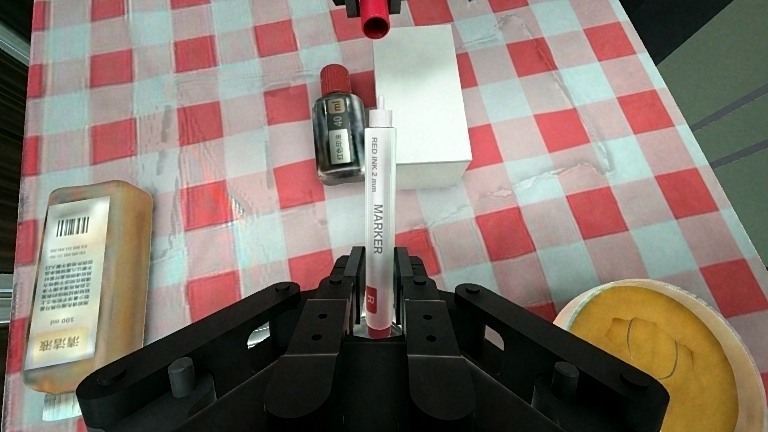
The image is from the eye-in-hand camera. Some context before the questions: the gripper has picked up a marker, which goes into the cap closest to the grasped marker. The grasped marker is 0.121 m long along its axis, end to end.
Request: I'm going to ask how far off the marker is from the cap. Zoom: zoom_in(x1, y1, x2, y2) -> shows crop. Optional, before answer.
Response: zoom_in(260, 0, 510, 250)
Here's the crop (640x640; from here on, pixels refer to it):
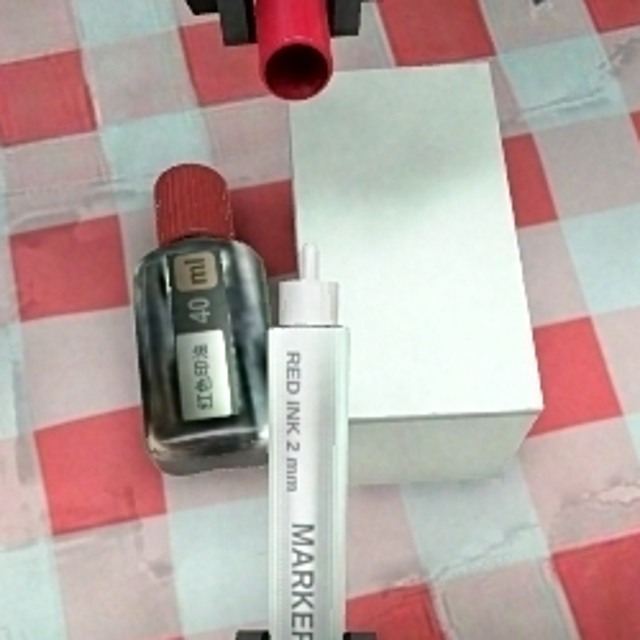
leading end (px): (309, 242)
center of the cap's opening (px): (296, 72)
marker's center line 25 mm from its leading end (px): (308, 388)
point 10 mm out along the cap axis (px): (300, 116)
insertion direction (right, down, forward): [-0.08, -0.96, 0.25]
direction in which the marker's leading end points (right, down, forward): [0.01, -0.97, -0.23]
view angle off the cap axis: 43.5°
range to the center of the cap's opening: 17.1 cm
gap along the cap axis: 37 mm
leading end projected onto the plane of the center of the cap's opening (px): (294, 72)
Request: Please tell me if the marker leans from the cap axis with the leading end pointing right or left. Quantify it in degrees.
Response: 6.2° right
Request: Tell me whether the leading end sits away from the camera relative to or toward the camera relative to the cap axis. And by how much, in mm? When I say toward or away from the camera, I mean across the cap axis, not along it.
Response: 0 mm
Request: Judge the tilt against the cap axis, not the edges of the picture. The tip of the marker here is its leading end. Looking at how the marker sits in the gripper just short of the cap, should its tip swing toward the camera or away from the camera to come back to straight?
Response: Its tip should swing 28.0° away from the camera.
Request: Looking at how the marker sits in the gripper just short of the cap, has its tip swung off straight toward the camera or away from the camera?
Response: Its tip has swung 28.0° toward the camera.
